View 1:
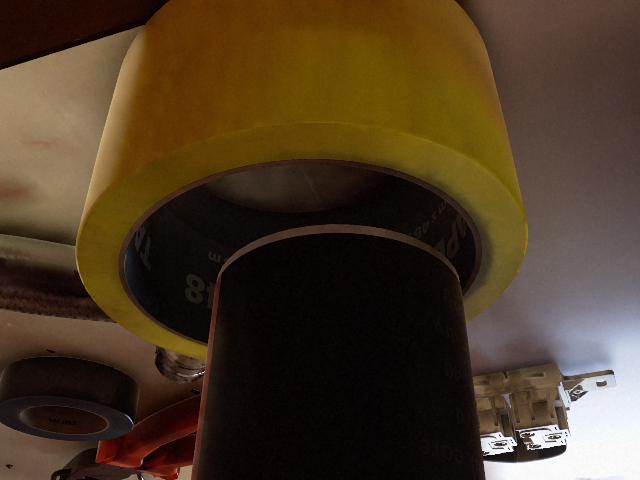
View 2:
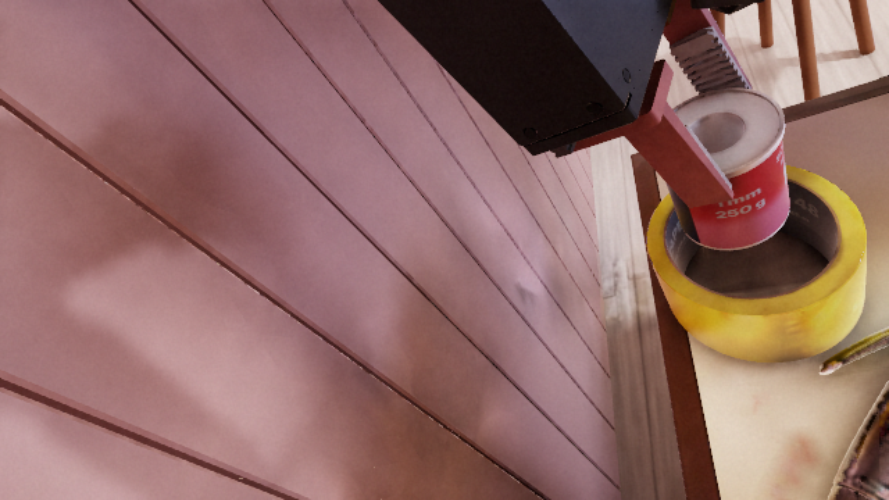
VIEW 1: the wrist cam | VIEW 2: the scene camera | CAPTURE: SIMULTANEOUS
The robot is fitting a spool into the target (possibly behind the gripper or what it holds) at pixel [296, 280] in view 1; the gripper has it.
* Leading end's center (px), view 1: [337, 295]
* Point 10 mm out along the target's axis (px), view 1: [295, 319]
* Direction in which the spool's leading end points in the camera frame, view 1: [0.02, -0.82, 0.57]
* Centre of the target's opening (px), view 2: [744, 232]
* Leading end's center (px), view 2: [732, 210]
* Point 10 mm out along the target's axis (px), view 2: [741, 220]
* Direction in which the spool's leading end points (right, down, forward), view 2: [0.50, 0.56, 0.66]
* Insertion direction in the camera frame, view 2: [0.49, 0.58, 0.65]
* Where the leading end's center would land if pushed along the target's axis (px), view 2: [734, 218]
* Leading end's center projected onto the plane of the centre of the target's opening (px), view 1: [336, 266]

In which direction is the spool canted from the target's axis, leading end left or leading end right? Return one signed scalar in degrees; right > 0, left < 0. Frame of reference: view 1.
1

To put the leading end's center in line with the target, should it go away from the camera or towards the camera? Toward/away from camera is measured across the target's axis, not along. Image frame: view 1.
Away

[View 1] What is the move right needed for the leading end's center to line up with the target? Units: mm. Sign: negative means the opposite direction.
-9

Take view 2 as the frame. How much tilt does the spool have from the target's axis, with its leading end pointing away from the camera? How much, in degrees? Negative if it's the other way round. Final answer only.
1
